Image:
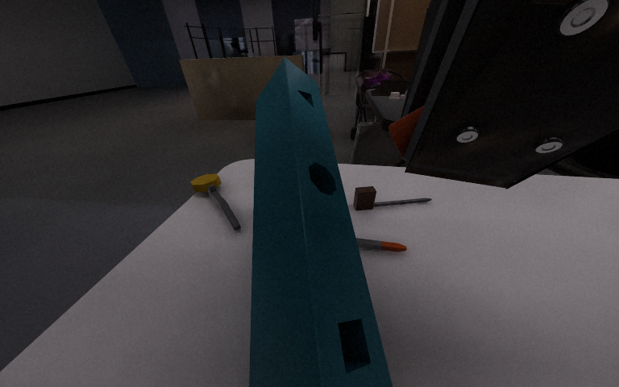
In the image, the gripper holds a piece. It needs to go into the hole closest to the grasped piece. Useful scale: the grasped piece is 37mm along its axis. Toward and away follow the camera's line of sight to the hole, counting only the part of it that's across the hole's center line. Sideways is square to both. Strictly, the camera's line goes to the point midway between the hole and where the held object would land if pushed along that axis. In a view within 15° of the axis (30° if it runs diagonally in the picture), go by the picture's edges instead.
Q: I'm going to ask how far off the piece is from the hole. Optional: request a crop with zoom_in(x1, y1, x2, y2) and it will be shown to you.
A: zoom_in(230, 100, 410, 280)
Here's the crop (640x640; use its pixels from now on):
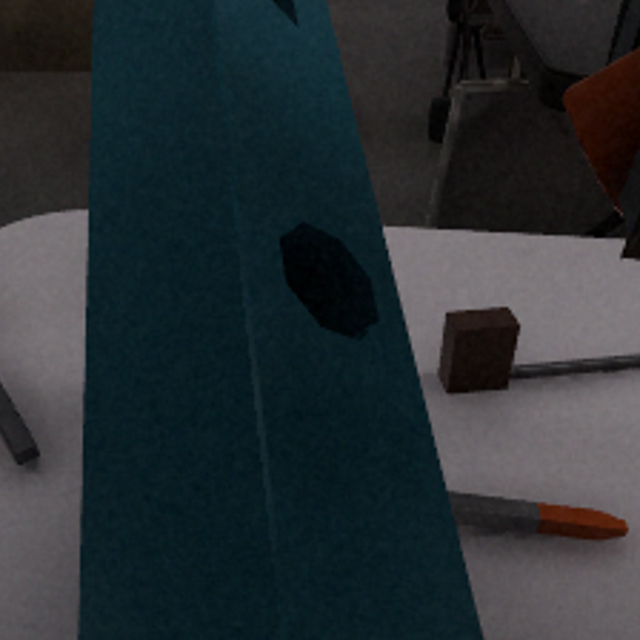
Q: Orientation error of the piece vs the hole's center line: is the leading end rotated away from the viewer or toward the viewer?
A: Toward
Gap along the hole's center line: 28.6 mm
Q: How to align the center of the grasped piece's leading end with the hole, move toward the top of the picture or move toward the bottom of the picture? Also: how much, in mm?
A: Up, 4.9 mm
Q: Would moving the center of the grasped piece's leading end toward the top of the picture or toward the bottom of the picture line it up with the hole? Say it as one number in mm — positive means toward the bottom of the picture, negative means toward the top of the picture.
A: -4.9
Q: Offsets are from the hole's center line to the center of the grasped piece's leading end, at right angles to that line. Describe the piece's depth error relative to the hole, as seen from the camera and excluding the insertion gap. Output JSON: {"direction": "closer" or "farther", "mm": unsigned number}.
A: {"direction": "farther", "mm": 2.1}
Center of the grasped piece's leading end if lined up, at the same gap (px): (555, 111)
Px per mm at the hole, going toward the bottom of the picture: 9.1
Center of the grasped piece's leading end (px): (592, 154)
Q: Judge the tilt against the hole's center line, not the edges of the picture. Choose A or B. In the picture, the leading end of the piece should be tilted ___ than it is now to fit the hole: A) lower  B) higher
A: A
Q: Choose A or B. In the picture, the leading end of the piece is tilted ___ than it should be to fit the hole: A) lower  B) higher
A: B
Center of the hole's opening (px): (330, 280)
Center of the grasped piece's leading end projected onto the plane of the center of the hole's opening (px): (364, 309)
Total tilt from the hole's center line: 10 degrees
